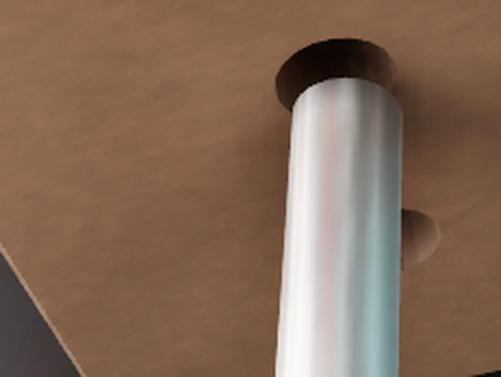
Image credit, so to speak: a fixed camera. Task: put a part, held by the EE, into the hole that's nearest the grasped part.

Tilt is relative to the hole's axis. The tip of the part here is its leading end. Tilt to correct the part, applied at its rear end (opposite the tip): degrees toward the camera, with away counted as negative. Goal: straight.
-2.8°

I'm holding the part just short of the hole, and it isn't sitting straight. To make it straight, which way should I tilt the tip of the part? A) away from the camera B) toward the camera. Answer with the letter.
B

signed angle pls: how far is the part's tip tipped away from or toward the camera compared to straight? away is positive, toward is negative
+2.8°

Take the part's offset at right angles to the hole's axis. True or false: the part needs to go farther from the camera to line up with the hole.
False

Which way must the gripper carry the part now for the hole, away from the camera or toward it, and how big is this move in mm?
Toward the camera, 4.1 mm.

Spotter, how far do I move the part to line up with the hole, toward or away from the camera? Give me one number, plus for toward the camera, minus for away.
+4.1 mm

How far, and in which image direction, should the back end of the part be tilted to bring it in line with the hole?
8.8° to the right

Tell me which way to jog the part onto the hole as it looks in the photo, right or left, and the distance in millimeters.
Left, 0.6 millimeters
